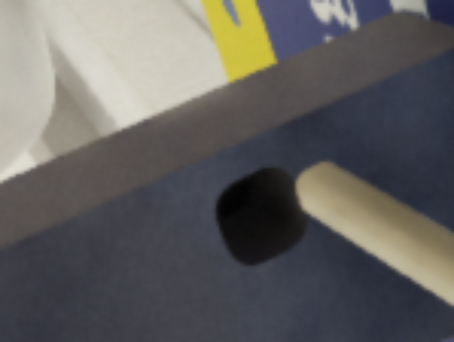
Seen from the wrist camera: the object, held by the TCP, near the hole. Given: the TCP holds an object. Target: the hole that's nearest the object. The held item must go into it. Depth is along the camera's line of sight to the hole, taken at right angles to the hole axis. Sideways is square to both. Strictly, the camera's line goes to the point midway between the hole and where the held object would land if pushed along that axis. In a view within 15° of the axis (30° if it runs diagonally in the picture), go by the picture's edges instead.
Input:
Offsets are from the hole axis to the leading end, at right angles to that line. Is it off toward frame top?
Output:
Yes
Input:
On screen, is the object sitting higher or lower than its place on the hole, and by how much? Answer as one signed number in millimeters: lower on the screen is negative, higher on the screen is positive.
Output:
+5.8 mm
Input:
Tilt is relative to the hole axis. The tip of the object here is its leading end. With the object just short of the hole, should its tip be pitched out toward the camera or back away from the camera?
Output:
Back away from the camera
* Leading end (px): [318, 186]
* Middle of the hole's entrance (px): [262, 216]
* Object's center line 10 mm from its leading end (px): [365, 215]
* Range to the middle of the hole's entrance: 20.0 cm
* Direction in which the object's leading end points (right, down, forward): [-0.43, -0.19, 0.88]
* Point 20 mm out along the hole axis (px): [338, 264]
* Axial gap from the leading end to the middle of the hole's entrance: 8.2 mm
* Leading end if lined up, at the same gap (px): [291, 234]
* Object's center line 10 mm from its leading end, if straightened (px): [359, 209]
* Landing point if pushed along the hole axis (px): [288, 170]
